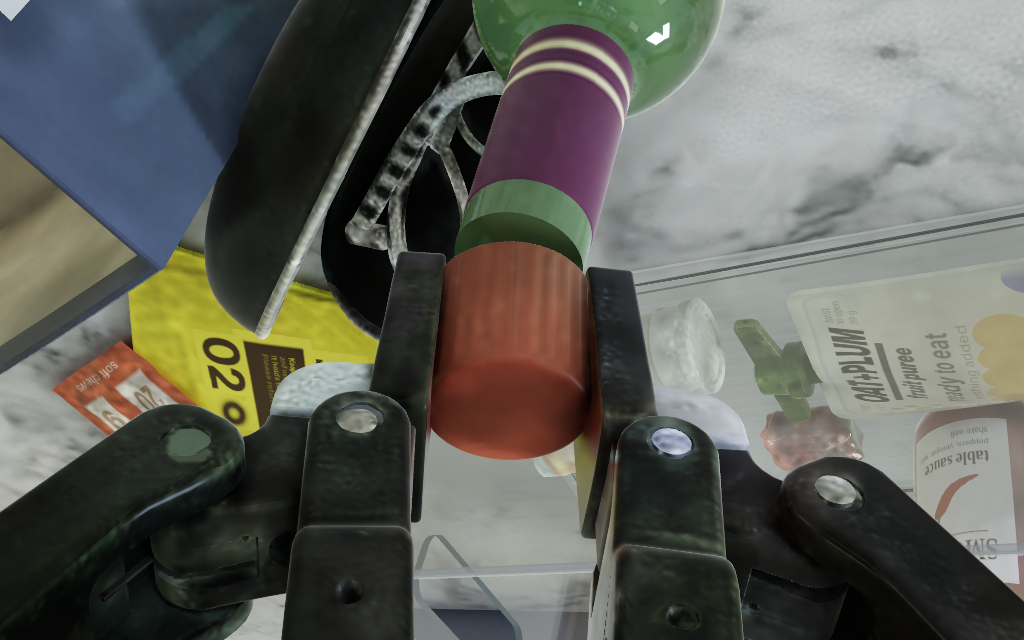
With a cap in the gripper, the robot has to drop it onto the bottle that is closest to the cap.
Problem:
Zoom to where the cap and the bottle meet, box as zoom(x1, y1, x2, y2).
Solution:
zoom(410, 80, 790, 460)
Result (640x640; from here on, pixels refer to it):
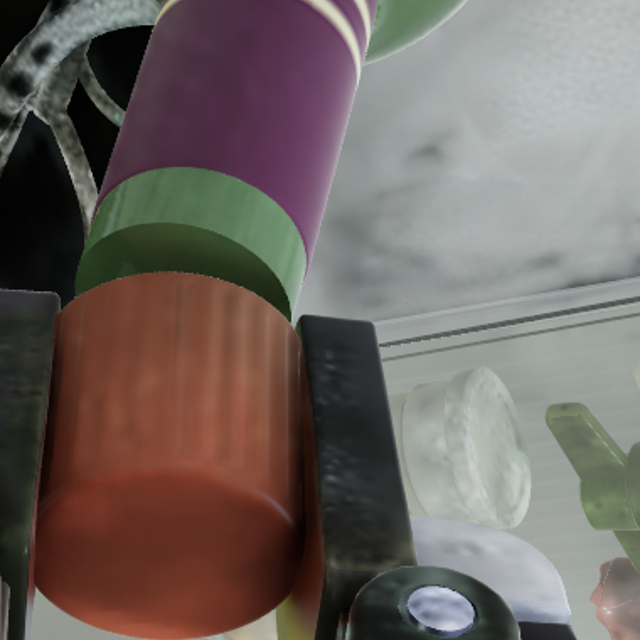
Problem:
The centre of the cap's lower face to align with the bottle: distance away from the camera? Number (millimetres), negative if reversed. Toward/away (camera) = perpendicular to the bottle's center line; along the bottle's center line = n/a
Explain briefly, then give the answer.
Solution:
Leading end at x=171, y=367, bottle at x=181, y=305
Gap along the axis ≈ 9.2 mm
Pushed straight on, it lands at x=192, y=294
Its miss has a component of 13.4 px closer to the camera
Scale that way ≈ 7.45 px/mm
Offset = 13.4 / 7.45 = 1.8 mm
Answer: 1.8
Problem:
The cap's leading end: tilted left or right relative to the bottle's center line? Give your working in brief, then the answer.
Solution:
Leading end at x=171, y=367
20 mm back along its center line: x=163, y=545
If it were straight, that would be at x=120, y=543
The difference has a component of 41.5 px right
At about 12.23 px/mm, that's 41.5 / 12.23 = 3.4 mm
Its rear end leans asin(3.4 / 20) = 10° that way, so its leading end points left
Answer: Left
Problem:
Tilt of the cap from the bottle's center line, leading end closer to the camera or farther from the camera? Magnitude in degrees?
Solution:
3° farther
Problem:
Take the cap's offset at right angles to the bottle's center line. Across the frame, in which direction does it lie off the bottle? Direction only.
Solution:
right
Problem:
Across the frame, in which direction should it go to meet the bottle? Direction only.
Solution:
left
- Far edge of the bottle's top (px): x=161, y=376
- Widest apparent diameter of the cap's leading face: 269 px
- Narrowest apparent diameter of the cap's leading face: 185 px
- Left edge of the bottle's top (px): x=74, y=274
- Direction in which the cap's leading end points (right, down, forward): [0.03, -0.74, 0.67]
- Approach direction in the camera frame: [0.21, -0.73, 0.65]
